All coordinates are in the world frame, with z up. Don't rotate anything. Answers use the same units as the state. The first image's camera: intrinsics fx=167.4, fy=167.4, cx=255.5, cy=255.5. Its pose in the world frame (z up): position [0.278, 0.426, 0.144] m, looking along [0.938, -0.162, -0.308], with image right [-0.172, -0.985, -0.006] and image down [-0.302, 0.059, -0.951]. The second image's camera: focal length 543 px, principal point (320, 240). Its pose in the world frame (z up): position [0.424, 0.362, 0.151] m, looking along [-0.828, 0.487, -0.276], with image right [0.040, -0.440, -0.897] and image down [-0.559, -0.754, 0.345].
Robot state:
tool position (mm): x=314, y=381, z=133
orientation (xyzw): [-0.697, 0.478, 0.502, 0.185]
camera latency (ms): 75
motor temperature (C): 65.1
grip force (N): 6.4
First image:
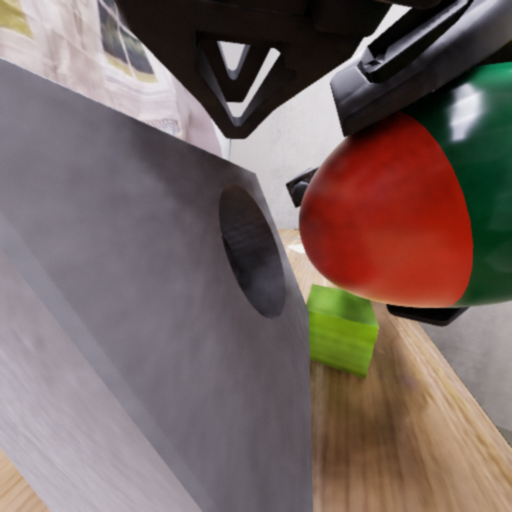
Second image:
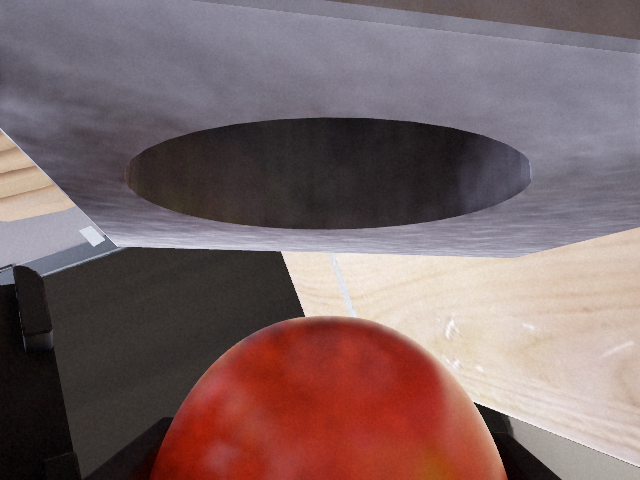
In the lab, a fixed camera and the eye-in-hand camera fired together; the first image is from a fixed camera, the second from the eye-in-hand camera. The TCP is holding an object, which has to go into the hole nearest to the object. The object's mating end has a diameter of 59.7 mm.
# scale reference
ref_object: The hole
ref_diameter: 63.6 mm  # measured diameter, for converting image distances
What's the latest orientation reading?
[-0.697, 0.478, 0.502, 0.185]

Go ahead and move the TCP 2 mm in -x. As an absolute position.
x=312, y=381, z=133
